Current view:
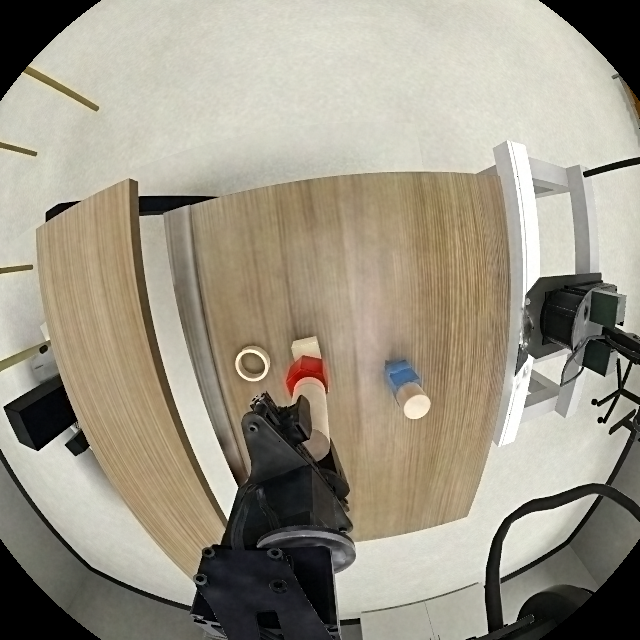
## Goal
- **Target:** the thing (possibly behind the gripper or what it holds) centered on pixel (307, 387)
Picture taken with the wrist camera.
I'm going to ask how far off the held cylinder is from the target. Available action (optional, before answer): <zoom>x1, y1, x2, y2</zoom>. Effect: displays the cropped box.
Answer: <zoom>240, 320, 410, 490</zoom>
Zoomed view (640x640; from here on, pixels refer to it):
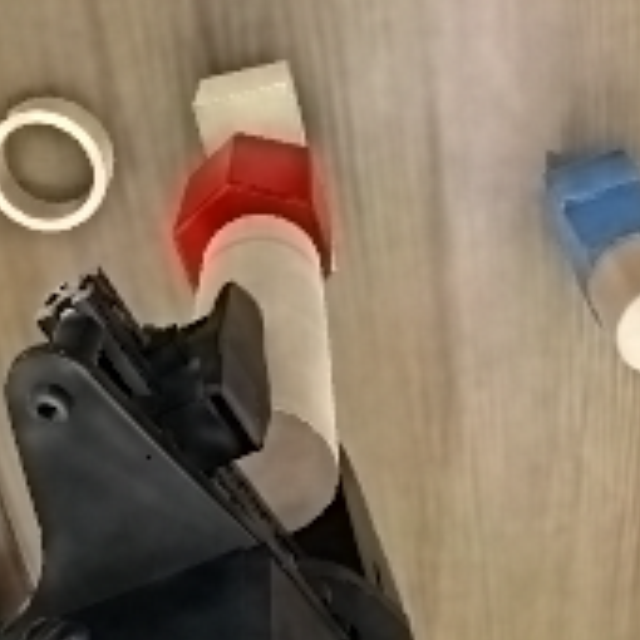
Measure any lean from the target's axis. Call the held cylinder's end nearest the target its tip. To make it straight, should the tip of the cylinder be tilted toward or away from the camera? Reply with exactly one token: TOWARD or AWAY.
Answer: TOWARD
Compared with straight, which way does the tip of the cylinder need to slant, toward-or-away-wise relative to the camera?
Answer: Toward the camera
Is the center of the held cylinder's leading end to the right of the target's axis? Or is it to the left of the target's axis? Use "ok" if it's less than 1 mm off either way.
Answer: right
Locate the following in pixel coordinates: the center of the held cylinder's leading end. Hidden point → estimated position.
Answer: (262, 268)
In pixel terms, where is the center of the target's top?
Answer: (252, 255)
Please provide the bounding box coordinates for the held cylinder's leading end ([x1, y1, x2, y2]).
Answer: [203, 213, 320, 320]
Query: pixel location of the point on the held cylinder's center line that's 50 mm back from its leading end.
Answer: (256, 365)
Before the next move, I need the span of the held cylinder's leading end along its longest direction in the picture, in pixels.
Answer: 117 px
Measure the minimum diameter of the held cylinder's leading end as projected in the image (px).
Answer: 106 px
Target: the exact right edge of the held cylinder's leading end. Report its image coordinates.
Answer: (321, 271)
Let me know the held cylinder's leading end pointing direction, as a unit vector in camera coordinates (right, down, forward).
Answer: [-0.01, -0.15, 0.99]
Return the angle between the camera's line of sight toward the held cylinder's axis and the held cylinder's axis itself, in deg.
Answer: 24 deg
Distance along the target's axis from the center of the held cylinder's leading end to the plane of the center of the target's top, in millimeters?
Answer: 7.5 mm
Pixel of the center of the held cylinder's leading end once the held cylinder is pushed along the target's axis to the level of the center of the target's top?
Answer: (262, 254)
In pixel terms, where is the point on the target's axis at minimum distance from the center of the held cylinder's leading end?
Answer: (251, 268)
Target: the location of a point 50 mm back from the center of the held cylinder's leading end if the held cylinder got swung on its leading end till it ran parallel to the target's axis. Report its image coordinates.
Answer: (256, 378)
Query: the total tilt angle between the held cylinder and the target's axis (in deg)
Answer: 4 deg
